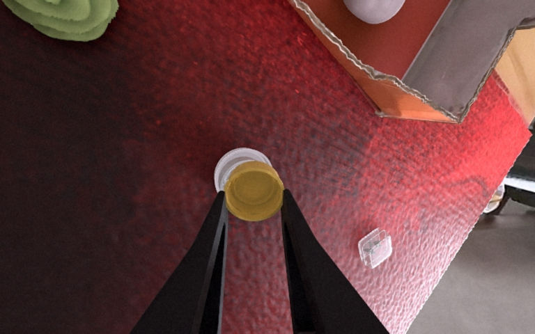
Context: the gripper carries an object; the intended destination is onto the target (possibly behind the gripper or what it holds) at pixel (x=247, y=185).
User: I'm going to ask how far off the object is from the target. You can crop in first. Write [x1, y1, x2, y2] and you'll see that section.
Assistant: [180, 120, 300, 240]
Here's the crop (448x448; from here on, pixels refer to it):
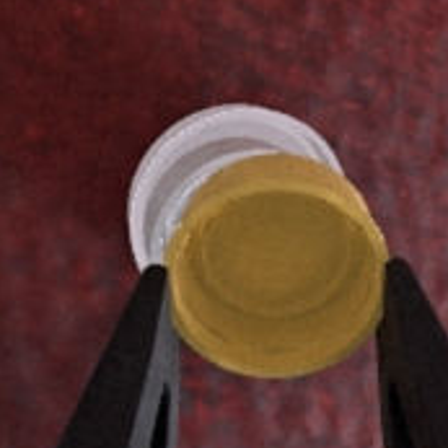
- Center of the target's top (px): (251, 246)
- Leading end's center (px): (276, 240)
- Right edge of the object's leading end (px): (372, 240)
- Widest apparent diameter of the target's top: 202 px
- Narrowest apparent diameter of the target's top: 178 px
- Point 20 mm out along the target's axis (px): (290, 294)
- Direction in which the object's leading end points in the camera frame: [-0.07, -0.39, 0.92]
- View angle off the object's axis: 28°
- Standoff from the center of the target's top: 13.6 mm
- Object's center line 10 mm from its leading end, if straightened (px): (299, 265)
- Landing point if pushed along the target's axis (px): (251, 212)
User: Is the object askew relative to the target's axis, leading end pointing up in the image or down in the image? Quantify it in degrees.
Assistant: Up, 6°
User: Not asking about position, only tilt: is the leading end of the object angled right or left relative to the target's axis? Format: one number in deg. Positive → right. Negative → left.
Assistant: 18
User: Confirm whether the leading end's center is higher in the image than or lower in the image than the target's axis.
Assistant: Higher
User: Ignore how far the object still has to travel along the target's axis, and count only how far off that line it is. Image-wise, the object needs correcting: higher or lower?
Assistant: Lower
